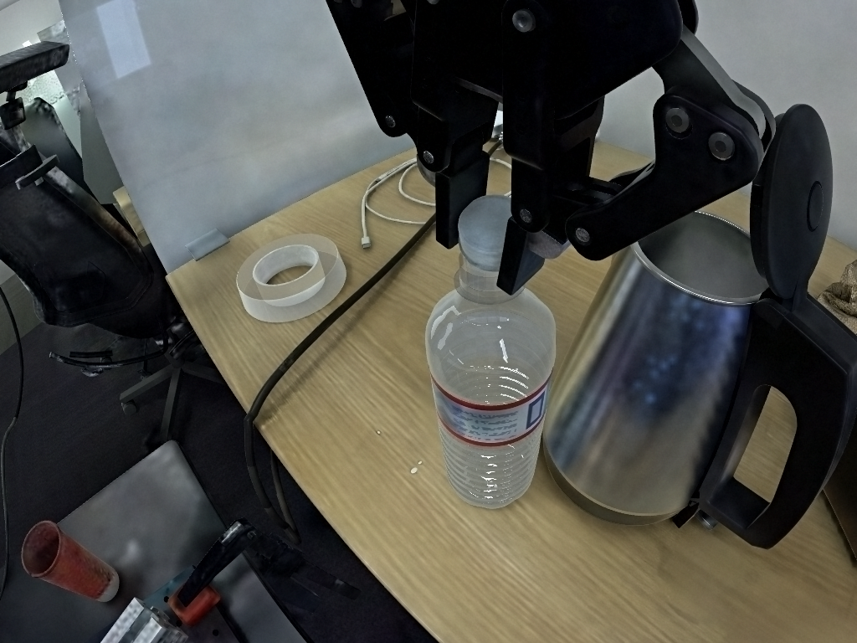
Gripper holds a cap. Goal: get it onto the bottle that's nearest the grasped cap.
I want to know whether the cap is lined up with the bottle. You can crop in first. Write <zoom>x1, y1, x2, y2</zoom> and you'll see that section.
<zoom>460, 190, 590, 320</zoom>
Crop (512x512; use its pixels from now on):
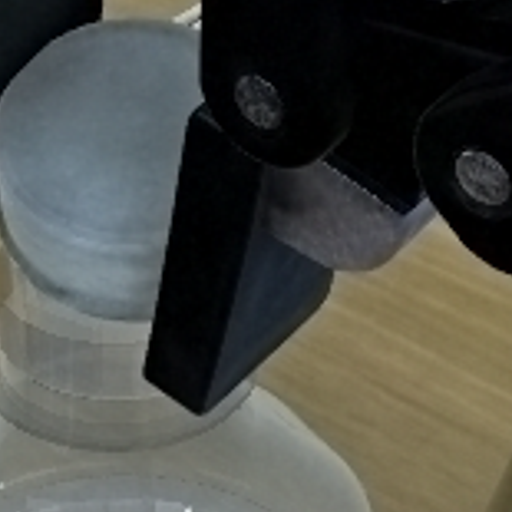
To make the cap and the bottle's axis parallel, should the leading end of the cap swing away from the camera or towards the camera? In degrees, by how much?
24° towards
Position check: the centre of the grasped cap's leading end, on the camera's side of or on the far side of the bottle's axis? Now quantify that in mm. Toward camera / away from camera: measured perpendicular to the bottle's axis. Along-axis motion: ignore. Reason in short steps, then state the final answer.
Leading end at [140, 193], bottle at [114, 264]
Gap along the axis ≈ 10.3 mm
Pushed straight on, it lands at [141, 278]
Its miss has a component of 13.9 px towards the camera
Scale that way ≈ 5.74 px/mm
Offset = 13.9 / 5.74 = 2.4 mm
So: 2.4 mm to the camera's side
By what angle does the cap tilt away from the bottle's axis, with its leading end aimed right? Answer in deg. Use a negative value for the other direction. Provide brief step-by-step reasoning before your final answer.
Leading end at [140, 193]
10 mm back along its center line: [133, 136]
If it were straight, that would be at [138, 106]
The difference has a component of 5.6 px left
At about 10.65 px/mm, that's 5.6 / 10.65 = 0.5 mm
Its top leans asin(0.5 / 10) = 3° that way, so its leading end points right
So: 3
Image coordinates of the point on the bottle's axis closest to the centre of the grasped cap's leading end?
[112, 180]
